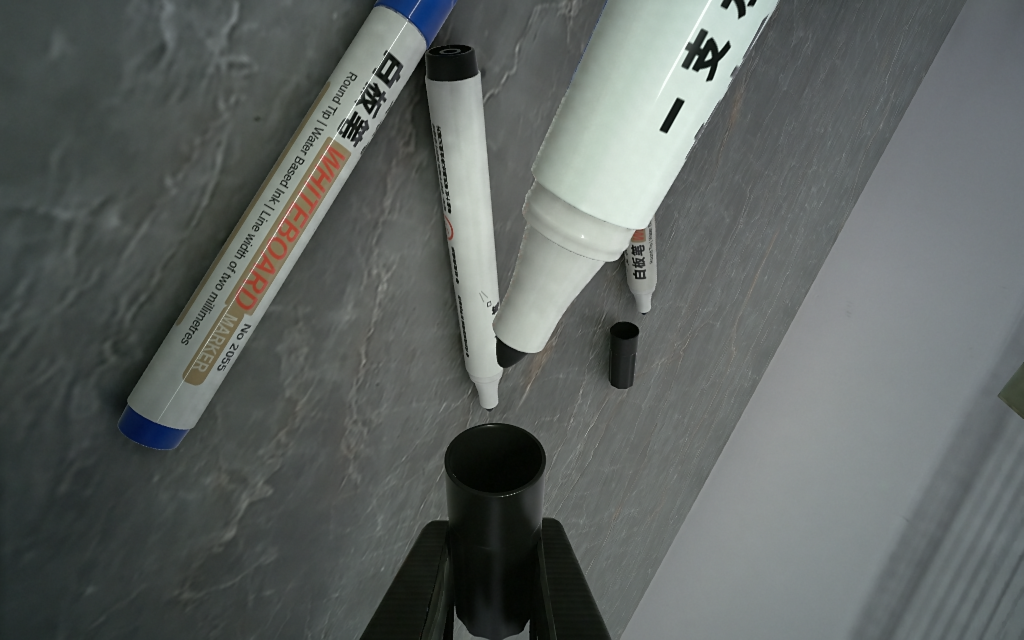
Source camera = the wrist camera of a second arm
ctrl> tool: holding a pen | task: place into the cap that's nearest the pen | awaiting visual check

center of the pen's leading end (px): (502, 366)
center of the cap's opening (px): (495, 456)
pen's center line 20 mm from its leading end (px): (573, 227)
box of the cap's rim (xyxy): [450, 426, 539, 490]
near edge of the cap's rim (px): (495, 491)
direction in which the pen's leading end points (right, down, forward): [-0.40, 0.79, 0.46]
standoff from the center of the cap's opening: 15 mm
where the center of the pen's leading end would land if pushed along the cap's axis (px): (501, 455)
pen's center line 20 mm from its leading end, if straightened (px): (503, 214)
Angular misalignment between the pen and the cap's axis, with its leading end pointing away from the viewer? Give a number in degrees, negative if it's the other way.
-1.0
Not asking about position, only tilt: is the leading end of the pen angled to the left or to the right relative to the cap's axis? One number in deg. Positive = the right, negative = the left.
-22.6
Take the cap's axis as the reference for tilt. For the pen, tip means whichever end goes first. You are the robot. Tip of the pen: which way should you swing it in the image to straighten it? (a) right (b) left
a
